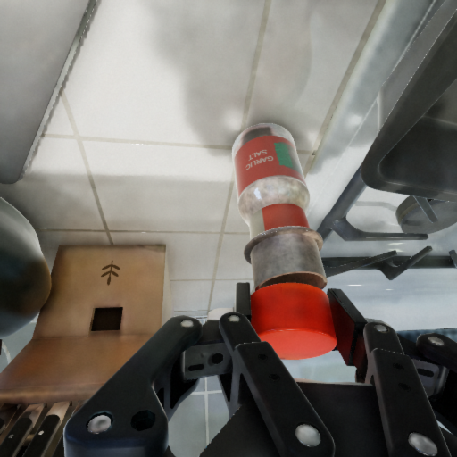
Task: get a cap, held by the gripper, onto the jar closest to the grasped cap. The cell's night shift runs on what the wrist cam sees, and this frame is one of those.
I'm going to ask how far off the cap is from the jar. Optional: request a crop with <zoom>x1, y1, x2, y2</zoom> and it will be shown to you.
<zoom>230, 220, 380, 370</zoom>
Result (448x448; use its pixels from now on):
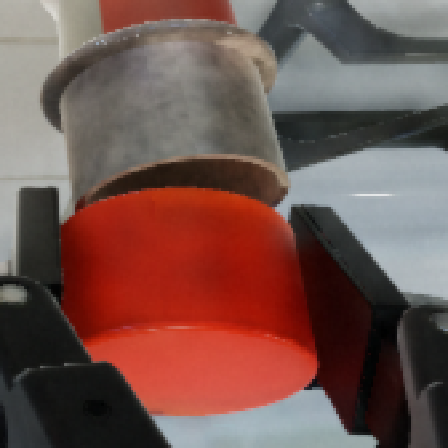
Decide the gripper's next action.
Tilt the cap's rear end 5 degrees right and 6 degrees to the far side, pivoting on its leading end. Move the cap 3.1 mm right and 7.5 mm to the near side. Then slide it straight on.
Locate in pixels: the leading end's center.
(170, 245)
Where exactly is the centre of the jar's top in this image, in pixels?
(180, 203)
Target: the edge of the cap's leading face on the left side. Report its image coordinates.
(54, 253)
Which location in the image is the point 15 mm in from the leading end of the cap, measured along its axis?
(178, 327)
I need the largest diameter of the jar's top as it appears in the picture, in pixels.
218
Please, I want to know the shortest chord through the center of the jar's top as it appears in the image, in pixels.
83
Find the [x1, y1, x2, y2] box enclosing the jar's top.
[73, 153, 289, 243]
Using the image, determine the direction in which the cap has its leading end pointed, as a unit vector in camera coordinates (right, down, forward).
[0.04, -0.77, 0.64]
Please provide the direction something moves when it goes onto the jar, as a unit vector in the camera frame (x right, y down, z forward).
[-0.07, -0.82, 0.57]
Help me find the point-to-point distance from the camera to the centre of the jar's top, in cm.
16.5 cm
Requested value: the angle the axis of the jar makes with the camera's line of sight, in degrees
68
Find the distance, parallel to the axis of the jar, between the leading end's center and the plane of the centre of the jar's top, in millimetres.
4.7 mm
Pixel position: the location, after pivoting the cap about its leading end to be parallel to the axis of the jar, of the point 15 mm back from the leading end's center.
(186, 329)
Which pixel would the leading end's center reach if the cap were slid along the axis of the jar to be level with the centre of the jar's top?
(166, 221)
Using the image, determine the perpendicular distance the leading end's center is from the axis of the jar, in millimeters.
8.1
